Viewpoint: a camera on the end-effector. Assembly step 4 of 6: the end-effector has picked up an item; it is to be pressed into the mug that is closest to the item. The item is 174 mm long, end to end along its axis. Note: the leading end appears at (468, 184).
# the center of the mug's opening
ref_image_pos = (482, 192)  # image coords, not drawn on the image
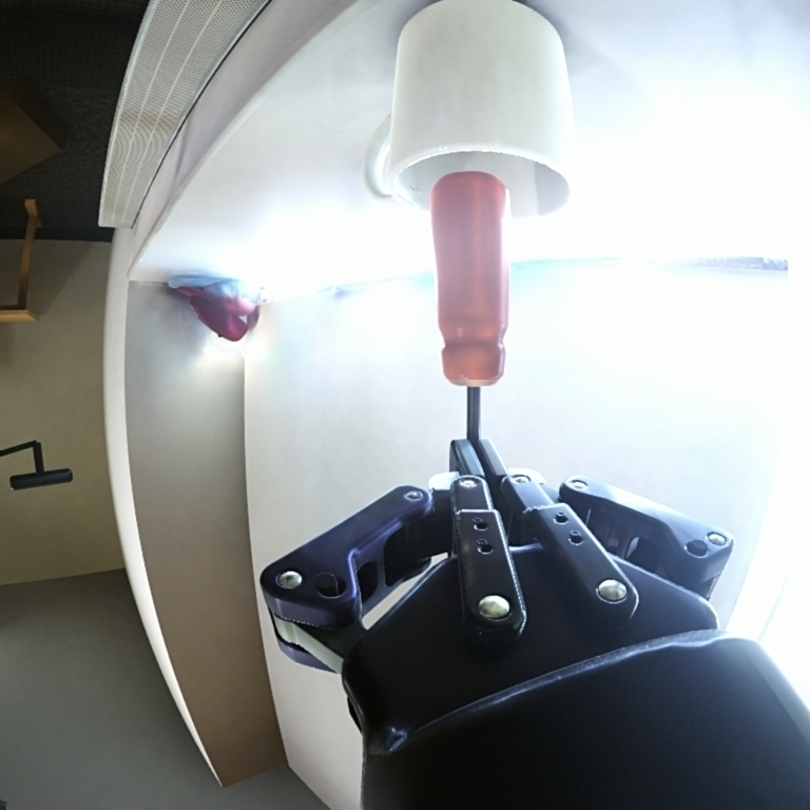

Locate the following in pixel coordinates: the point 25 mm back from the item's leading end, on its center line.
(471, 237)
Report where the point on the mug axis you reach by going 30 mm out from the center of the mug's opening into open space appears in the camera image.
(481, 251)
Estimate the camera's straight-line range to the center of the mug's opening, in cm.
20.1 cm
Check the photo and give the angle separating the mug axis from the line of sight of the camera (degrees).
66.3°
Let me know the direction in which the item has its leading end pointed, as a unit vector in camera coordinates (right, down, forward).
[-0.02, -0.99, -0.12]
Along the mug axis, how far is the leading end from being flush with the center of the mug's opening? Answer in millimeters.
5 mm
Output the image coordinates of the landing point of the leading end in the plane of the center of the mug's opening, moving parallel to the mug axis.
(468, 174)
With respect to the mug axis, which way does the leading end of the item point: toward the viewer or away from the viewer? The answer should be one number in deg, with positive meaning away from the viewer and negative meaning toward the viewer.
-0.7
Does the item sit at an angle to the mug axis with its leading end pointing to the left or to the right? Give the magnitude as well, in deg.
Left, 3.8°
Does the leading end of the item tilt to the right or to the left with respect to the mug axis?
Left
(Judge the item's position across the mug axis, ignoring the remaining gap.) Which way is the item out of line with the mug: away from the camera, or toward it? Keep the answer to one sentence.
It is out of line toward the camera.
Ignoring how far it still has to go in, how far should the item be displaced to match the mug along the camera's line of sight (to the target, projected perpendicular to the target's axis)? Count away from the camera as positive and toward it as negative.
+20 mm
